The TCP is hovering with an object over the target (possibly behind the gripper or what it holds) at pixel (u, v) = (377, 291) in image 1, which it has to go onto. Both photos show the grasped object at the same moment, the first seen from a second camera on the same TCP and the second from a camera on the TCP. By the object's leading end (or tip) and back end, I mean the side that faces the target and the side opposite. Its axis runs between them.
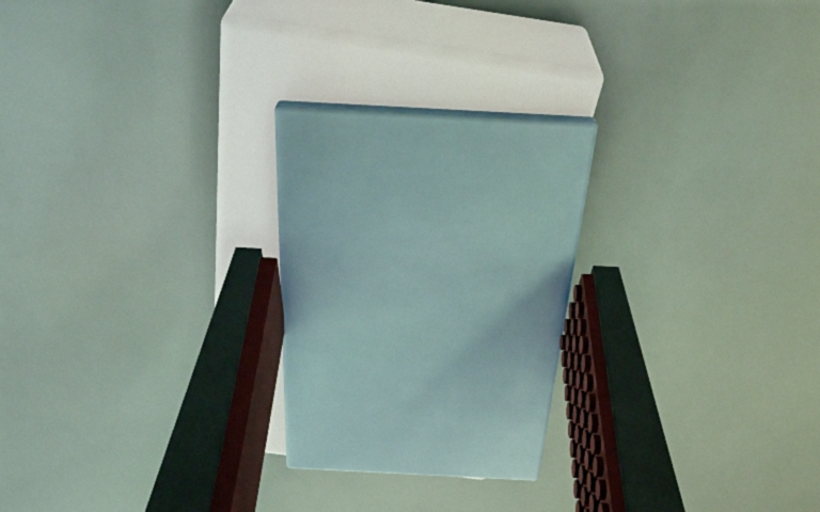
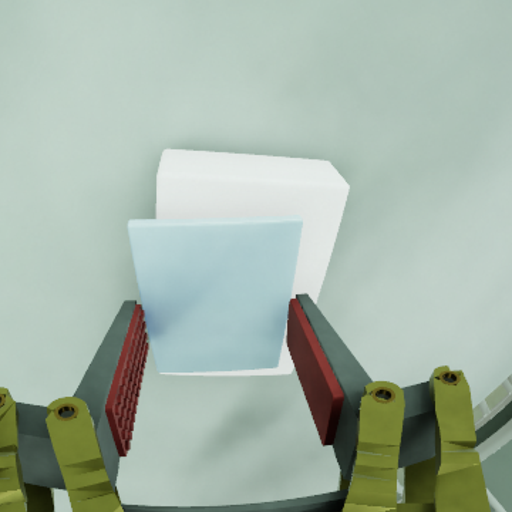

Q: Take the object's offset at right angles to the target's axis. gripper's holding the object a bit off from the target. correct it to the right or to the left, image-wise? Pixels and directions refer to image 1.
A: to the left
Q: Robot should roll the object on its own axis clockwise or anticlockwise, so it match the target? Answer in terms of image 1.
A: clockwise
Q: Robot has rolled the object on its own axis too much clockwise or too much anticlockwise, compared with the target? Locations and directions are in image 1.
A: anticlockwise
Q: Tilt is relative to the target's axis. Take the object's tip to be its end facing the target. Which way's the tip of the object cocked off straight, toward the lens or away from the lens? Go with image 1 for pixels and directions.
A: Away
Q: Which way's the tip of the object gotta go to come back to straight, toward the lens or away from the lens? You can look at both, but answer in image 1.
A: Toward
